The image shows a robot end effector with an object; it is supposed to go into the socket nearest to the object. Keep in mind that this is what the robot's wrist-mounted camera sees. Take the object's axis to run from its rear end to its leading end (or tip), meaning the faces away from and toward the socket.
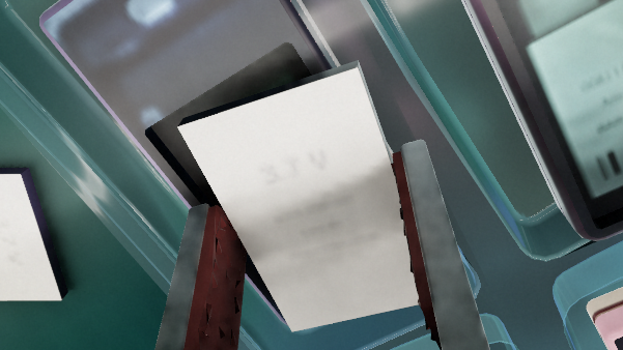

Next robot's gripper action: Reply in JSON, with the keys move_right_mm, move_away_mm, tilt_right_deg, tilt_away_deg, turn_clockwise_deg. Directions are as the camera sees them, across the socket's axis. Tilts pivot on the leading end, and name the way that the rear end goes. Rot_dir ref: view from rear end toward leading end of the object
{"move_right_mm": -7.6, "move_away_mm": 1.3, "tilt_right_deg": 0, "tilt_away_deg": -5, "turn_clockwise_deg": -12}
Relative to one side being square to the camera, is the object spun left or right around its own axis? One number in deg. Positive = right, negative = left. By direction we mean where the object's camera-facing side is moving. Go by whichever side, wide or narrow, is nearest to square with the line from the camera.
-25.7
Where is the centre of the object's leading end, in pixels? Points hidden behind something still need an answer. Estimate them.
x=320, y=210
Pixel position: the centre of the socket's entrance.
x=292, y=198
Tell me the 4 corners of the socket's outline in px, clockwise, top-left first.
x=140, y=130, x=289, y=37, x=429, y=259, x=293, y=320
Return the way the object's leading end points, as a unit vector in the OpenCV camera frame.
[0.06, -0.52, 0.85]
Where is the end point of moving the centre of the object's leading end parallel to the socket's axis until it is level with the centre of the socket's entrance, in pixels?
x=321, y=197
